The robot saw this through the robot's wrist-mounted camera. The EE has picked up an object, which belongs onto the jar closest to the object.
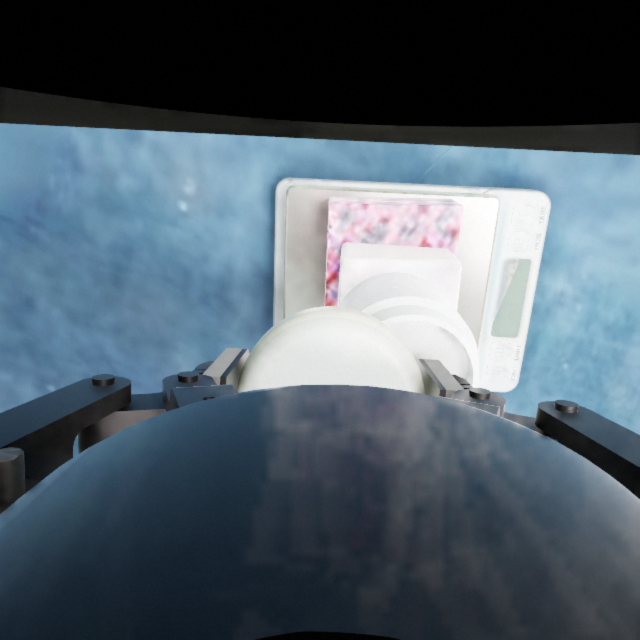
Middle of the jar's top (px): [409, 380]
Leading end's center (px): [330, 394]
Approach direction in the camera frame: [0.02, -0.32, 0.95]
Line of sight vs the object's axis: 17 deg
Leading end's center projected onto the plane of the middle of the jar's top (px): [330, 386]
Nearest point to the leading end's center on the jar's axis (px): [411, 388]
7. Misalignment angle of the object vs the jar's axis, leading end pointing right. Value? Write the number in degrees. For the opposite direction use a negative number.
-2
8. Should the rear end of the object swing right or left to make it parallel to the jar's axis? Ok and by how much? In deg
2 deg left
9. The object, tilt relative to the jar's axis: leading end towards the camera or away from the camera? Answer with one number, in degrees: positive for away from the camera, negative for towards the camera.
9
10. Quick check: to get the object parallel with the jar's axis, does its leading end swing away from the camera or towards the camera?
Towards
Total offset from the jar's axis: 25 mm
